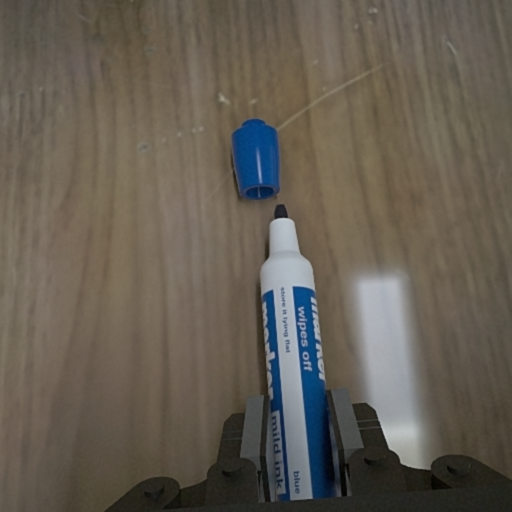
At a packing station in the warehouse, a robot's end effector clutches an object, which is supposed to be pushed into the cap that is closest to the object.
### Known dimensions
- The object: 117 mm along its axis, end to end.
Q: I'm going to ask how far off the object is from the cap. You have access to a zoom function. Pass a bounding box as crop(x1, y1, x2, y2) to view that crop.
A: crop(200, 160, 340, 300)
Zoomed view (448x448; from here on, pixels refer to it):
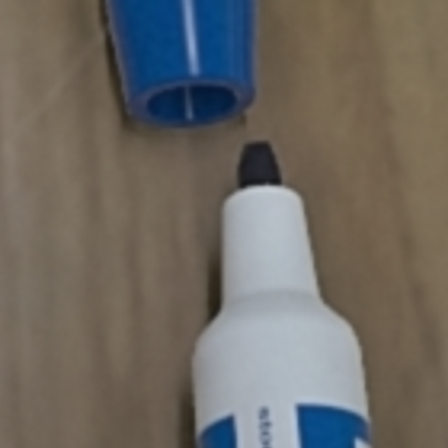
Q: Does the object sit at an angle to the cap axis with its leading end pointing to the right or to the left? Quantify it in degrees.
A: 1 deg right
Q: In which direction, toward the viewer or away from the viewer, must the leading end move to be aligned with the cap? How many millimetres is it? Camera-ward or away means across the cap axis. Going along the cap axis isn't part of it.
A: 5 mm away
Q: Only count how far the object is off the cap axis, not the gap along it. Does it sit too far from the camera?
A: No.
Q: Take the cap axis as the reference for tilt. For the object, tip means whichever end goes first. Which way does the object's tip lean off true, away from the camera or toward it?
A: Away
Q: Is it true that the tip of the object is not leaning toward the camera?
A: Yes
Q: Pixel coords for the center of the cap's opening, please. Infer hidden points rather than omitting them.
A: (191,103)
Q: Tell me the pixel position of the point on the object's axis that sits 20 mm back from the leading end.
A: (265,298)
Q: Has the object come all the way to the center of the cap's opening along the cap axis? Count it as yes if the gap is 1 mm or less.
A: no
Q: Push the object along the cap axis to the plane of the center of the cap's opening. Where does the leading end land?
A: (245,80)
